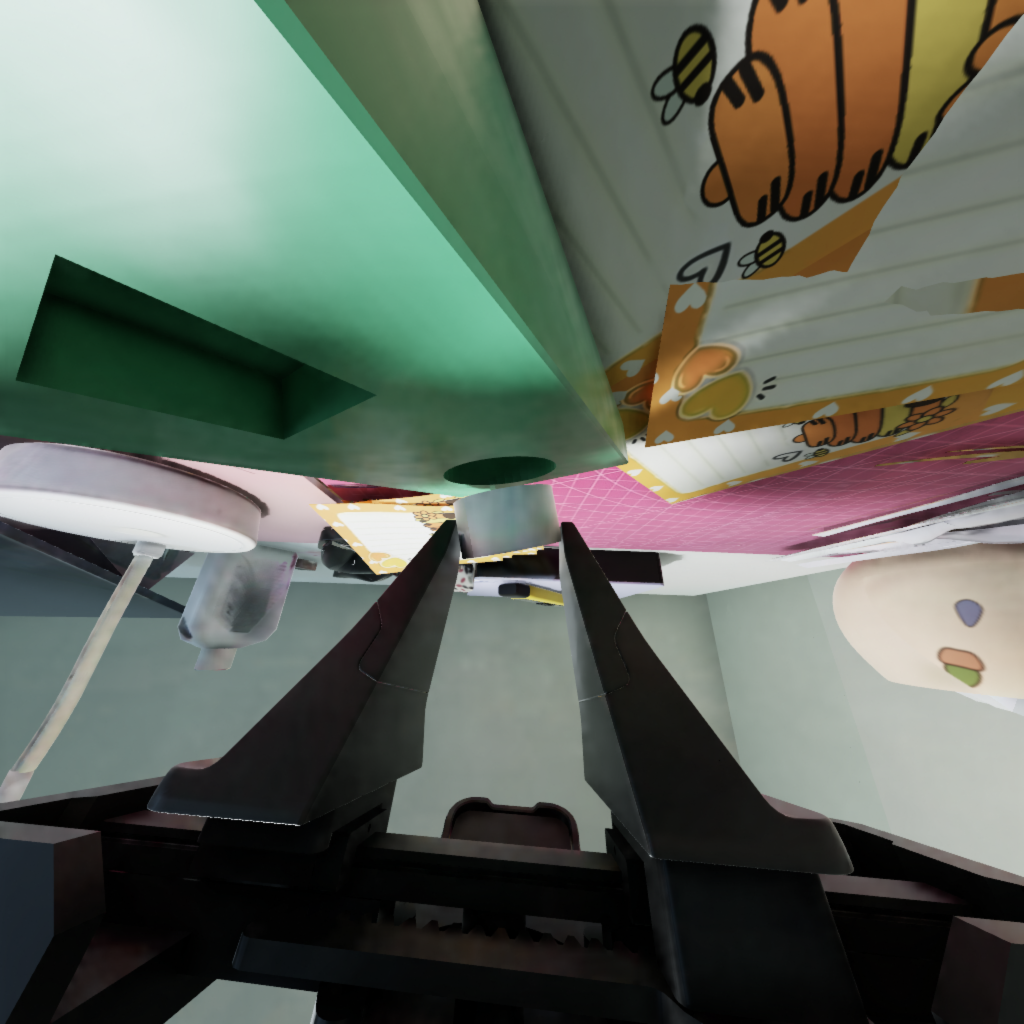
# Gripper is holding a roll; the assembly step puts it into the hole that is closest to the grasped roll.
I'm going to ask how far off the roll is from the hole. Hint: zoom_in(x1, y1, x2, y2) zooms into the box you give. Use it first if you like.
zoom_in(410, 360, 630, 580)
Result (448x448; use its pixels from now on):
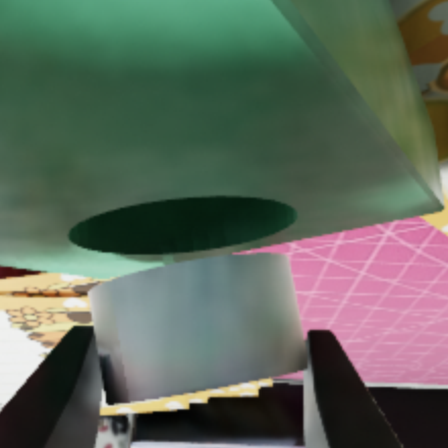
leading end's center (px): (189, 277)
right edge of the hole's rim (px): (296, 219)
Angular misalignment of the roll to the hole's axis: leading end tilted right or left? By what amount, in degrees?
left, 4°
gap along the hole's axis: 5.7 mm
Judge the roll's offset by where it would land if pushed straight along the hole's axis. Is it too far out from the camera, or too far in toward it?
Too far out from the camera, 10.9 mm.
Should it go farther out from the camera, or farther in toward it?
Farther in toward the camera, 10.9 mm.
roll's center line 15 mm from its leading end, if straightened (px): (198, 364)
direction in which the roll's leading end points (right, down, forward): [-0.18, -0.98, 0.08]
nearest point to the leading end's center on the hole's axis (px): (187, 266)
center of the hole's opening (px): (183, 230)
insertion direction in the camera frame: [-0.10, -0.99, 0.10]
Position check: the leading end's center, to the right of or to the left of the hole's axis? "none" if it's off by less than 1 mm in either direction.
none
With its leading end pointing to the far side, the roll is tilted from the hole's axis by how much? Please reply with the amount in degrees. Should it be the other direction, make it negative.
-1
